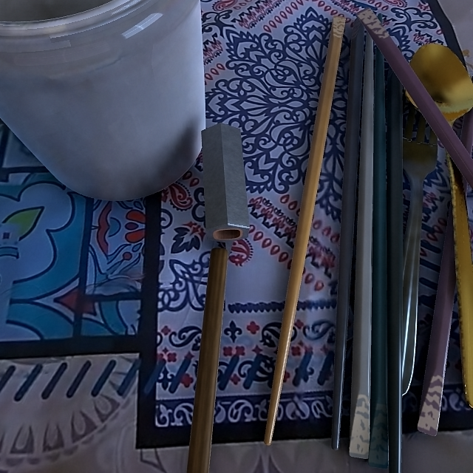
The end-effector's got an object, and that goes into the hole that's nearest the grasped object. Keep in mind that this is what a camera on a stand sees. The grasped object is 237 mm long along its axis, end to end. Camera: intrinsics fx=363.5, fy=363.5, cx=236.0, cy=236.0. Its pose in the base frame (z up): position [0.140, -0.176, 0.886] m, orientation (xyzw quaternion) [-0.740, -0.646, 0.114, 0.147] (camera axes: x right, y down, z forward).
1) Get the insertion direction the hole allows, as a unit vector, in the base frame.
[-1.00, 0.07, 0.00]
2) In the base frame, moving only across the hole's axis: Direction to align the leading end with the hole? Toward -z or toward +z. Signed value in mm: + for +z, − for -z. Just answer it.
+8.5
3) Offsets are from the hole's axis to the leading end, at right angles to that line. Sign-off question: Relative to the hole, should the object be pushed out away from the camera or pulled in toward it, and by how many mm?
In toward the camera, 8.4 mm
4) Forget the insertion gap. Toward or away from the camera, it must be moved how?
Toward the camera
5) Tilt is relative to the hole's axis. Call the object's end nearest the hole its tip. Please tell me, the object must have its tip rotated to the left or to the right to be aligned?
To the left.
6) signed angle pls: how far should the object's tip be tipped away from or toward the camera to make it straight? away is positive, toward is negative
-4°
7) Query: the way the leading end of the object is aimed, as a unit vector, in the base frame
[-0.97, 0.21, -0.07]
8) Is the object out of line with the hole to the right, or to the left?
left
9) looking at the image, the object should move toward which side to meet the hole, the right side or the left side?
the right side
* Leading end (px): (219, 250)
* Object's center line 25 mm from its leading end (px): (213, 311)
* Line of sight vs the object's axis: 67°
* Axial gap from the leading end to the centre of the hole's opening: 3.4 mm
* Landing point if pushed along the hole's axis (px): (219, 242)
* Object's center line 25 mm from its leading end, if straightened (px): (223, 312)
